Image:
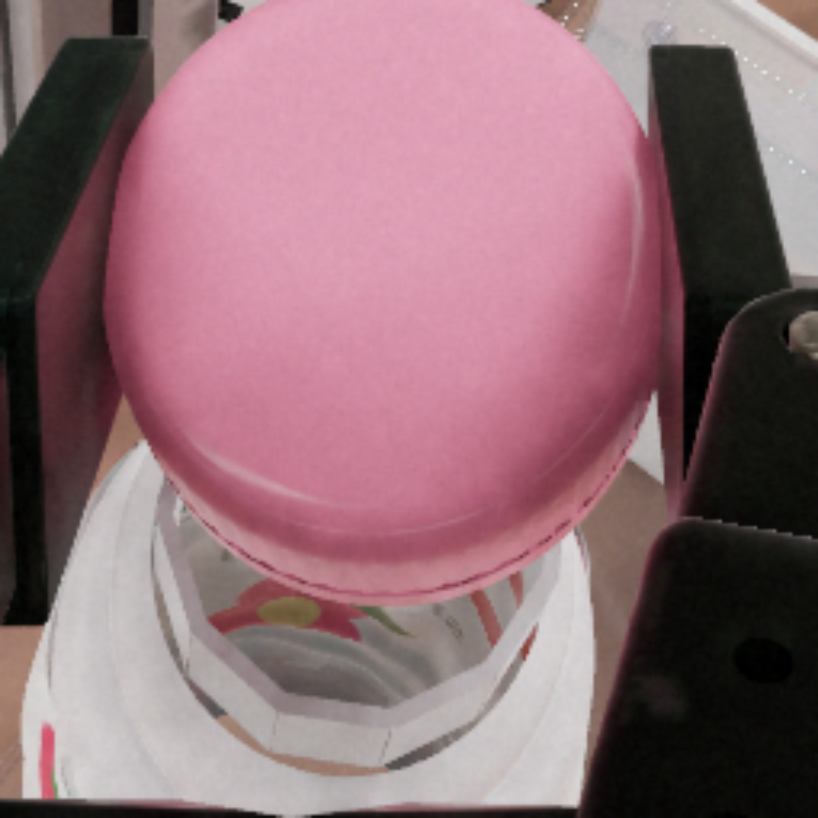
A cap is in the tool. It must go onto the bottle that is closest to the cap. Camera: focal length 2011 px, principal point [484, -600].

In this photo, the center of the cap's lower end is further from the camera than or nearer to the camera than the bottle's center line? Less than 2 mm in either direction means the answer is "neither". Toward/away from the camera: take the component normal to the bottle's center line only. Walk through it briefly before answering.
Bottom at [395, 299], bottle at [365, 488]
Gap along the axis ≈ 29.2 mm
Pushed straight on, it lands at [363, 433]
Its miss has a component of 52.6 px further from the camera
Scale that way ≈ 12.73 px/mm
Offset = 52.6 / 12.73 = 4.1 mm
So: Further
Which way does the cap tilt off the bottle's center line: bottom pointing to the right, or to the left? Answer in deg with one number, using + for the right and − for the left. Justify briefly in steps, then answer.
Bottom at [395, 299]
10 mm back along its center line: [389, 257]
If it were straight, that would be at [408, 244]
The difference has a component of 16.0 px to the left
At about 14.03 px/mm, that's 16.0 / 14.03 = 1.1 mm
Its top leans asin(1.1 / 10) = 6° that way, so its bottom points to the right
So: 6
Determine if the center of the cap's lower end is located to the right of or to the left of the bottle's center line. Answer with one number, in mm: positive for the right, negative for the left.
-1.3
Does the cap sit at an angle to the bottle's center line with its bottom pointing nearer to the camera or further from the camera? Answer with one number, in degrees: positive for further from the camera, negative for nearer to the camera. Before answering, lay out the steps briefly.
If it were straight, the cap would be seen about 22° from end-on
It's seen about 16° from end-on
Its top leans 22 - 16 = 6° nearer to the camera, so its bottom points further from the camera
So: 6
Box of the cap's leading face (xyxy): [128, 40, 663, 605]
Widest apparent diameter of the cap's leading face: 569 px
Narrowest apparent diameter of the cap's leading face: 532 px
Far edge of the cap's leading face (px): [455, 45]
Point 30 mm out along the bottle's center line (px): [400, 355]
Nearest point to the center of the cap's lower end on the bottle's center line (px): [399, 359]
